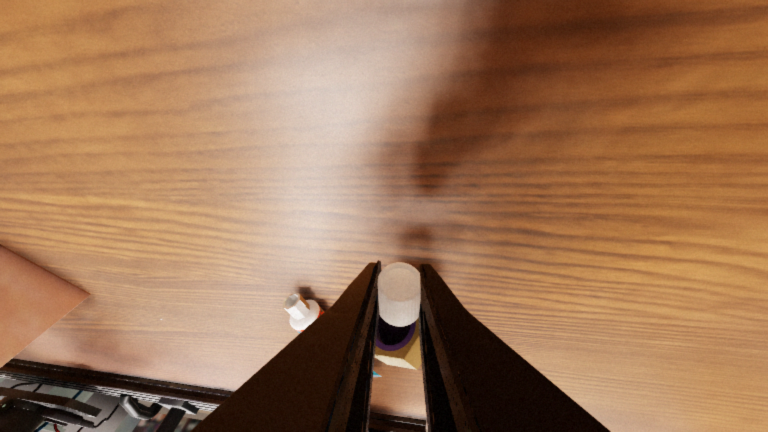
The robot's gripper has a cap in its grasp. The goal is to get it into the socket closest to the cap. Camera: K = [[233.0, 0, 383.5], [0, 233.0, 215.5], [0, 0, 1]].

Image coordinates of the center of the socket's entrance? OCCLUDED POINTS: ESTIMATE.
(391, 322)

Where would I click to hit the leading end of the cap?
(399, 303)

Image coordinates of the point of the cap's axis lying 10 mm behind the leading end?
(399, 291)

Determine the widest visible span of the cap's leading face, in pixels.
46 px

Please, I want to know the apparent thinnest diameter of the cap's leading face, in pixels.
43 px

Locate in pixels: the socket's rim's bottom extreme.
(391, 345)

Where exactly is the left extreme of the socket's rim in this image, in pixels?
(372, 324)

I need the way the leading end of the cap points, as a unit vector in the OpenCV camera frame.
[0.03, 0.72, 0.69]

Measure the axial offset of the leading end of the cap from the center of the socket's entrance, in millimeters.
20 mm

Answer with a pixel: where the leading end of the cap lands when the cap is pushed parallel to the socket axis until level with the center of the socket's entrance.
(410, 319)

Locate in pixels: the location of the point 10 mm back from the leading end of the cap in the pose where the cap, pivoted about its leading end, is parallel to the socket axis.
(392, 294)

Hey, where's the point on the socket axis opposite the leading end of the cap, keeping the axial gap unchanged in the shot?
(377, 308)

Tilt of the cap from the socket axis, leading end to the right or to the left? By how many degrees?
left, 16°

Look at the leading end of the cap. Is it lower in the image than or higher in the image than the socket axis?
higher

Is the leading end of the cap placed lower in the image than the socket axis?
no

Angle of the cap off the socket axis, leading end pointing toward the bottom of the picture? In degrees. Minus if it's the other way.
5

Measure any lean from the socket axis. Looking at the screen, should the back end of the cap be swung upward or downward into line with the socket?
downward
